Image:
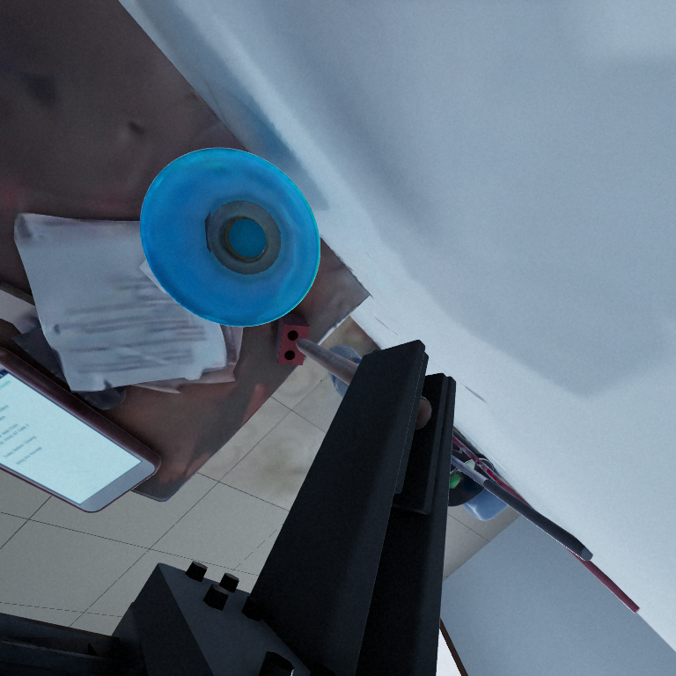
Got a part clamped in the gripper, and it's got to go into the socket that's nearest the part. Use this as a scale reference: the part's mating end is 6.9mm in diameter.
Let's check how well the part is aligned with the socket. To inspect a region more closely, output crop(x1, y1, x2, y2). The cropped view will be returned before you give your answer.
crop(210, 300, 310, 400)
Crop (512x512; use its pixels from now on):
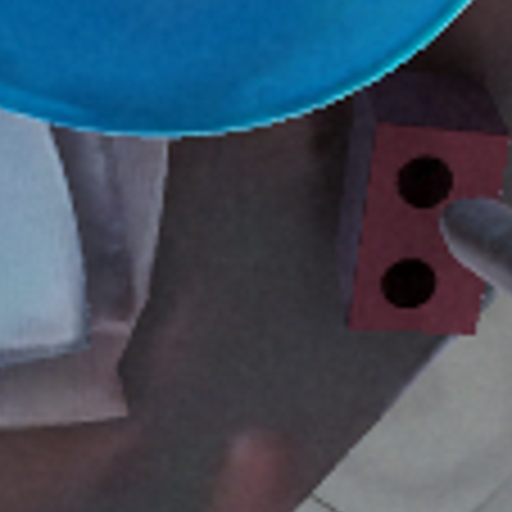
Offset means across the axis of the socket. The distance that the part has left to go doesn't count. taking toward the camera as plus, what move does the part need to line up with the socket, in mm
+1.5 mm
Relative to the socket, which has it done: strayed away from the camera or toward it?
away
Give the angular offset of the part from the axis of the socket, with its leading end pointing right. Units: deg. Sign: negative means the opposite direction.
-10
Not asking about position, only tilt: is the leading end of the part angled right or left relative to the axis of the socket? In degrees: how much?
left, 10°
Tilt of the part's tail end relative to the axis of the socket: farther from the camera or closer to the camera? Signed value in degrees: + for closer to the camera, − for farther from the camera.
11
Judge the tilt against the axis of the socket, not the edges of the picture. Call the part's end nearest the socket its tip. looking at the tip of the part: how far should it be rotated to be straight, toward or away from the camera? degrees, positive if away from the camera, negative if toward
-11°
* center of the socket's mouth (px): [425, 182]
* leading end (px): [443, 210]
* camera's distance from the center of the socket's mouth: 21.5 cm
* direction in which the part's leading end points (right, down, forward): [-0.39, -0.14, 0.91]
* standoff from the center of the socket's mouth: 0.89 cm
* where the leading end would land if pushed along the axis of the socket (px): [435, 188]
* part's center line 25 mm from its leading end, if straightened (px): [470, 283]
